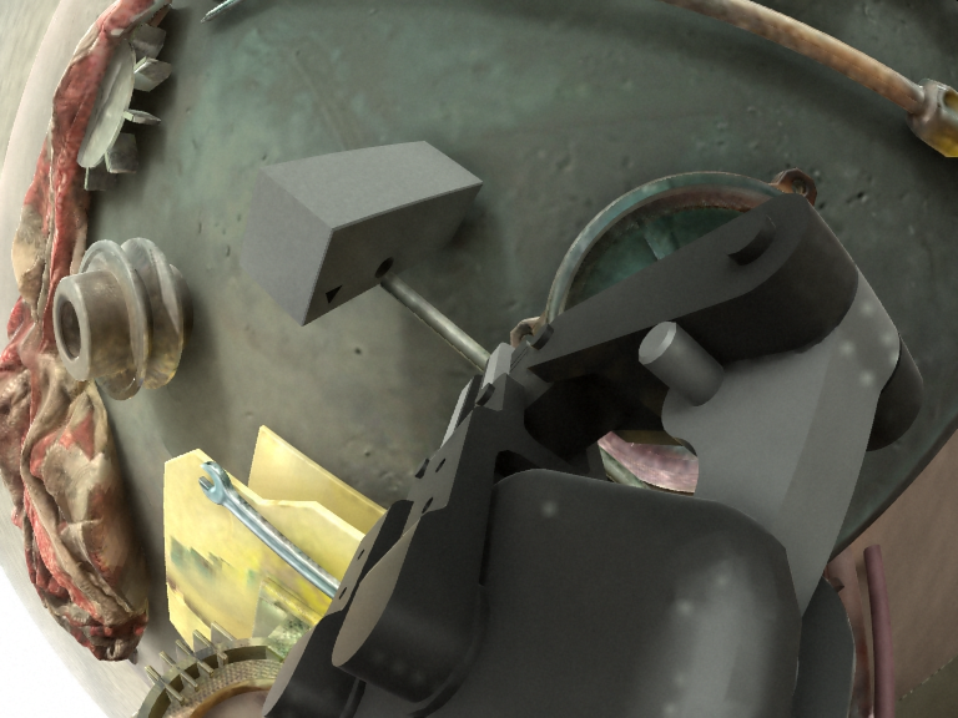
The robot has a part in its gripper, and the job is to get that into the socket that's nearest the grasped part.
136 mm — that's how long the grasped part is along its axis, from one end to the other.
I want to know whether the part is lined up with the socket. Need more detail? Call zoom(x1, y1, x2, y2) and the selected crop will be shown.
zoom(340, 220, 470, 350)
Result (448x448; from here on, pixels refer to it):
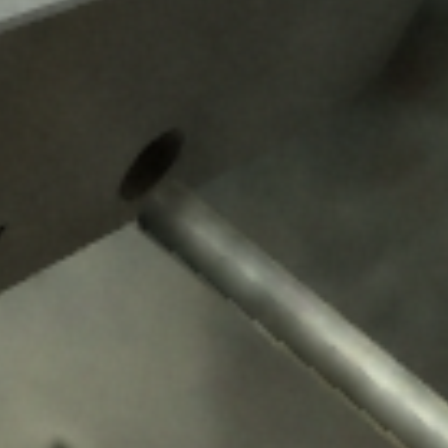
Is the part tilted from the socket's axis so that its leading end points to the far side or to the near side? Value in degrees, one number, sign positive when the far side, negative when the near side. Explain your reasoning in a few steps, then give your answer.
If it were straight, the part would be seen about 70° from end-on
It's seen about 72° from end-on
Its back end leans 72 - 70 = 2° to the far side, so its leading end points to the near side
Final answer: -2
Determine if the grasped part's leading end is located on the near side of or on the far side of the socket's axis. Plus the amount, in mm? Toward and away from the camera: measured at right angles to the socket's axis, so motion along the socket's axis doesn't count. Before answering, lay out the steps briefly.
Leading end at [156, 204], socket at [151, 165]
Gap along the axis ≈ 1.3 mm
Pushed straight in, it lands at [146, 196]
Its miss has a component of 16.1 px to the far side
Scale that way ≈ 3.79 px/mm
Offset = 16.1 / 3.79 = 4.2 mm
Final answer: Far side, 4.2 mm
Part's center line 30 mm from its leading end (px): [406, 411]
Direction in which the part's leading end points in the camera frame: [-0.77, -0.64, 0.04]
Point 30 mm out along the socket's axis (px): [406, 376]
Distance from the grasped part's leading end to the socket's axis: 4.9 mm
